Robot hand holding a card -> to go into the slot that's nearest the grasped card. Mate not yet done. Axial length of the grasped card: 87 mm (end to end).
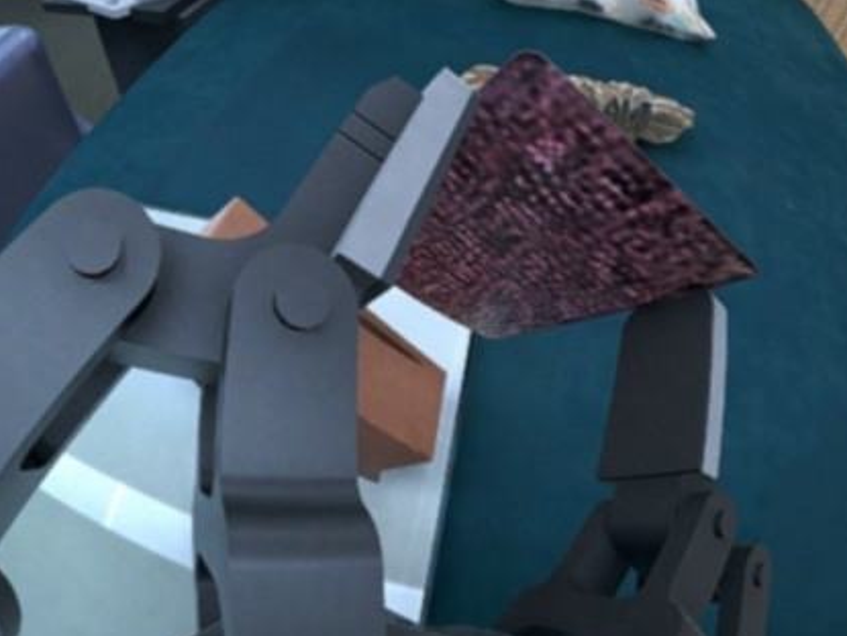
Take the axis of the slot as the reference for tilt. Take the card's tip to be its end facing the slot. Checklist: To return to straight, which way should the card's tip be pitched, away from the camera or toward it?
The tip should be pitched 26° toward the camera.

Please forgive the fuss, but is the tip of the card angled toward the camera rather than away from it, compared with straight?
No

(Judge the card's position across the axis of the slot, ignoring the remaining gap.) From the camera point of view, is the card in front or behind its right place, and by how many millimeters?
Behind, 2 mm

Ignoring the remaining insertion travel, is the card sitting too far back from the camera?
Yes.

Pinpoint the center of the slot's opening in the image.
[359, 318]

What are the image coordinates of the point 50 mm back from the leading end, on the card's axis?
[521, 245]

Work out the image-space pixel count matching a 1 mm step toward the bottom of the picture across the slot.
3.3

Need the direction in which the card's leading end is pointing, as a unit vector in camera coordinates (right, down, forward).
[-0.49, 0.25, 0.83]

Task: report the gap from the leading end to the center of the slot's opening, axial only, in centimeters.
2.1 cm

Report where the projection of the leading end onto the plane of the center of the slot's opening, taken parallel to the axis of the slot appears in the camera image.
[363, 317]
